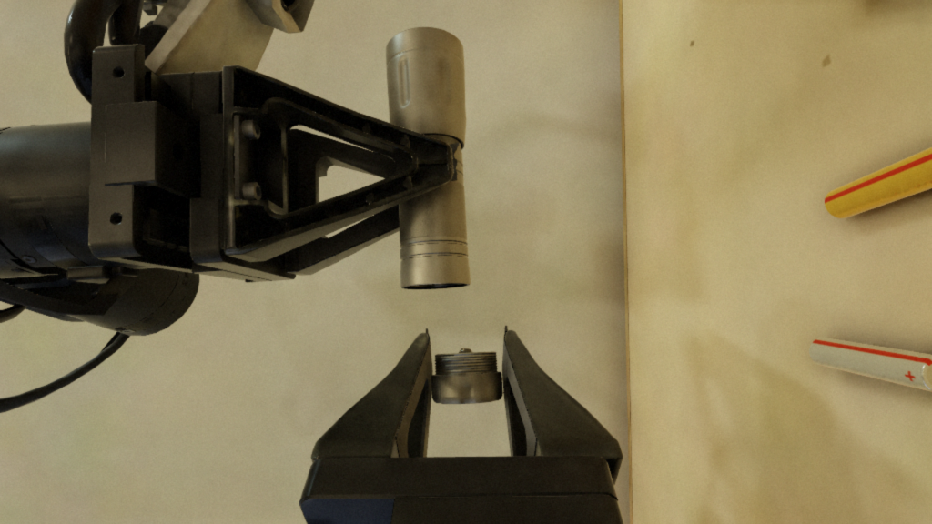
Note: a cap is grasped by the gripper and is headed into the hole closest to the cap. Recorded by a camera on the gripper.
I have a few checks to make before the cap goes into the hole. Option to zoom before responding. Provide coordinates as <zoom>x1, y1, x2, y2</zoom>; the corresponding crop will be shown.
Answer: <zoom>390, 240, 560, 410</zoom>
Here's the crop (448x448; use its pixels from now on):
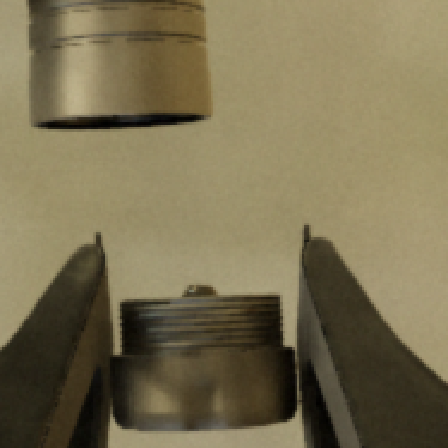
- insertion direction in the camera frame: [-0.05, -0.99, 0.13]
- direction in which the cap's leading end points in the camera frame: [-0.04, -0.98, 0.21]
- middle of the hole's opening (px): [122, 122]
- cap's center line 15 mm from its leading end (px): [204, 391]
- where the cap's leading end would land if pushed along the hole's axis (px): [191, 120]

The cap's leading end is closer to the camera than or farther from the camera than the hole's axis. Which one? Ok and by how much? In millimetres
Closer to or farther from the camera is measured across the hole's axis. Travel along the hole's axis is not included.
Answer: Hard to tell from this view: probably between 9.0 mm closer and 9.0 mm farther. I'd look again from closer, or from another side.

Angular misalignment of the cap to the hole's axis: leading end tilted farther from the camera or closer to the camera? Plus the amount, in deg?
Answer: farther, 5°

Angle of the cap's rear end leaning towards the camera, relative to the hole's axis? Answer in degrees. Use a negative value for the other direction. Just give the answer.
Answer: +5
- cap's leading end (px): [199, 284]
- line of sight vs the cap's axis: 89°
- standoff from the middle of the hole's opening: 23.9 mm
